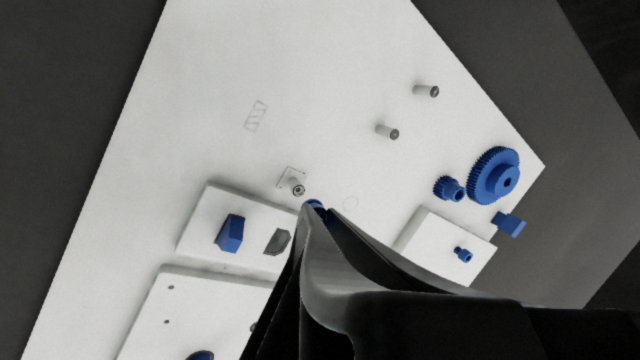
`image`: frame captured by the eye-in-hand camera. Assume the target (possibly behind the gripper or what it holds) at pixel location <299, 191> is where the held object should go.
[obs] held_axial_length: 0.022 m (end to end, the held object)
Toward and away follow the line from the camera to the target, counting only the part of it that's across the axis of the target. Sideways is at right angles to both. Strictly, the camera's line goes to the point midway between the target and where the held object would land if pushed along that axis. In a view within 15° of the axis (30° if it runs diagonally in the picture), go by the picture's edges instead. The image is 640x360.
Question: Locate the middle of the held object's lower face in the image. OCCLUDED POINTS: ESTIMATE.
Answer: (311, 209)
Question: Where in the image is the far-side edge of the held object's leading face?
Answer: (317, 218)
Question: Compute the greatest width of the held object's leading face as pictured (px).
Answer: 23
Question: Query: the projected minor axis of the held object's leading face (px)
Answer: 21
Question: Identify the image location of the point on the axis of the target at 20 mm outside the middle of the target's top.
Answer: (309, 205)
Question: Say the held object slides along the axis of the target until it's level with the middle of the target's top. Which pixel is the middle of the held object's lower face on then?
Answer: (303, 198)
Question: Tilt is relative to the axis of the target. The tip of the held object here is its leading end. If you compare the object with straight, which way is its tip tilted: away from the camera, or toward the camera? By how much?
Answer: Away from the camera, 12.8 degrees
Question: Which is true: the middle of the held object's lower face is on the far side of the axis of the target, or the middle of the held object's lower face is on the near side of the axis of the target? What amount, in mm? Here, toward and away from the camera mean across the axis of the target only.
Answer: 7 mm to the far side
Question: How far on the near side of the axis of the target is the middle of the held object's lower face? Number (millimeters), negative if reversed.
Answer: -7
